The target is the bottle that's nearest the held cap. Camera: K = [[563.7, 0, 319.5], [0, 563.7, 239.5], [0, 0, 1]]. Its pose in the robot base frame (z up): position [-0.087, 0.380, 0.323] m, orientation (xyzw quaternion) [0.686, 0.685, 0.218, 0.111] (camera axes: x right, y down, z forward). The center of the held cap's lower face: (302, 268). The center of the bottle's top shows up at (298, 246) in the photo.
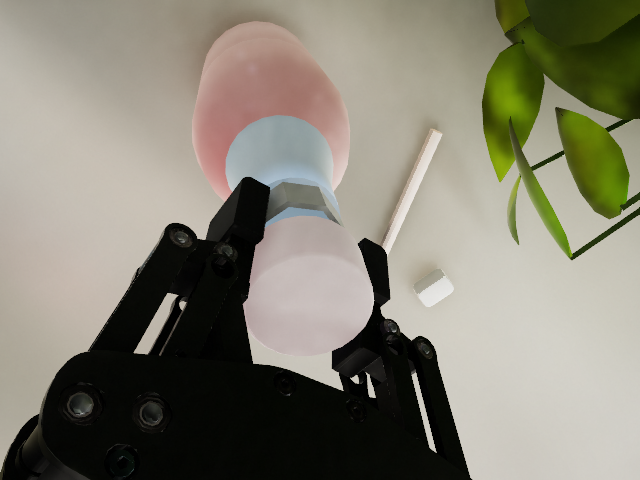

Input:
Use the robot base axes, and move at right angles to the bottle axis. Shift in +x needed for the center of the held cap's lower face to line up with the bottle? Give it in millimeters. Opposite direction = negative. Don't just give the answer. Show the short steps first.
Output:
Move right ≈ 0.3 mm, along [-0.23, 0.97, 0.00]
Move away from the camera ≈ -5.2 mm, along [0.97, 0.23, 0.00]
x: 0.3 × -0.23 + -5.2 × 0.97 = -5.1 mm
Final answer: -5.1
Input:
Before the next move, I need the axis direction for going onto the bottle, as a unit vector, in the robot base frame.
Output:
[0.00, 0.00, -1.00]
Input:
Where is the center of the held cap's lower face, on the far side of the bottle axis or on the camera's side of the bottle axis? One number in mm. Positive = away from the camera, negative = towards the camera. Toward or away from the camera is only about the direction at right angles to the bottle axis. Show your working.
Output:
Leading end at (302, 268), bottle at (298, 246)
Gap along the axis ≈ 2.1 mm
Pushed straight on, it lands at (301, 264)
Its miss has a component of 18.5 px away from the camera
Scale that way ≈ 3.52 px/mm
Offset = 18.5 / 3.52 = 5.3 mm
Final answer: 5.3
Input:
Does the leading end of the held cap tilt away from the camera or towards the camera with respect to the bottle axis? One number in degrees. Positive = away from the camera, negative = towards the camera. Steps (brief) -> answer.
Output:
Leading end at (302, 268)
10 mm back along its center line: (306, 293)
If it were straight, that would be at (307, 290)
The difference has a component of 2.5 px away from the camera
At about 3.63 px/mm, that's 2.5 / 3.63 = 0.7 mm
Its tail end leans asin(0.7 / 10) = 4° that way, so its leading end points towards the camera
Final answer: -4
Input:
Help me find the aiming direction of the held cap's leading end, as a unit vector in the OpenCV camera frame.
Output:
[-0.12, -0.52, 0.85]
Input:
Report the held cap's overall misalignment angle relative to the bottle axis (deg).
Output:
5
